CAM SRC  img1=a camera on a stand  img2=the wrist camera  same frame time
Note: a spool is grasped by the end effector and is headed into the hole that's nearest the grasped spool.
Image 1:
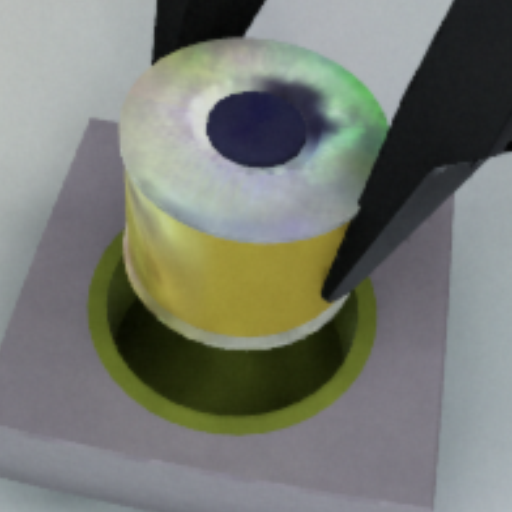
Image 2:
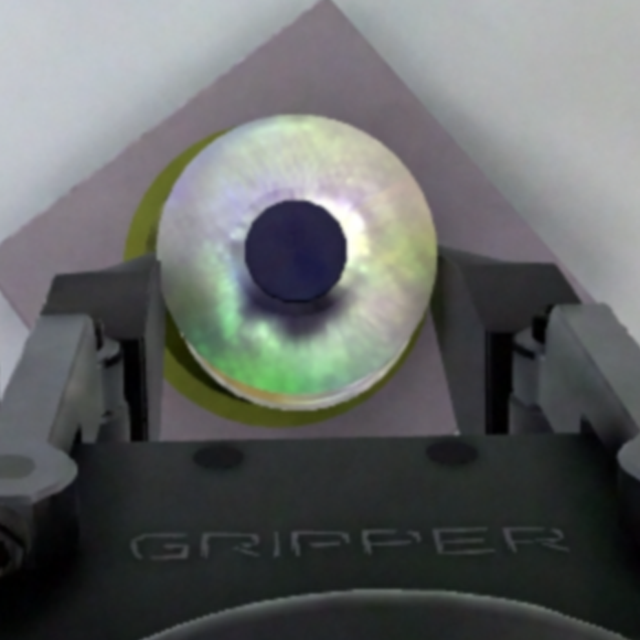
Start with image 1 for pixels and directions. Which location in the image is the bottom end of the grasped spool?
[240, 249]

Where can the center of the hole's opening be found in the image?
[233, 302]

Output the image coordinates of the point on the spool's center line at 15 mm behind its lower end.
[248, 188]

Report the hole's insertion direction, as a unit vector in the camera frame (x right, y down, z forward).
[-0.11, 0.60, 0.79]

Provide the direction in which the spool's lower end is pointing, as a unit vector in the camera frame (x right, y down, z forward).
[-0.14, 0.60, 0.79]

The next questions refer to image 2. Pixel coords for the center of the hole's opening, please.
[276, 269]

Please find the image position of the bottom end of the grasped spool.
[295, 282]

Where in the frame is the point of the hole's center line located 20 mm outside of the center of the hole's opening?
[275, 243]

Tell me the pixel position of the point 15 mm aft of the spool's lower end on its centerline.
[295, 266]

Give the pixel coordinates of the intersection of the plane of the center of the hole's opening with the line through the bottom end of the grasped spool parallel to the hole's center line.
[295, 292]

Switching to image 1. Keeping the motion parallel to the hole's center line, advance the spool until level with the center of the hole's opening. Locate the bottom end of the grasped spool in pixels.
[238, 279]

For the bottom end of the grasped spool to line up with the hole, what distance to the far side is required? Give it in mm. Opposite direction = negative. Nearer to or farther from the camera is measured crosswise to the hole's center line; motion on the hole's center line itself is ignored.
-5

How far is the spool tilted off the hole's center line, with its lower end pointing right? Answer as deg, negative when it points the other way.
-1

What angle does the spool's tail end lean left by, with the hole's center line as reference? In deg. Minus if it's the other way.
-1
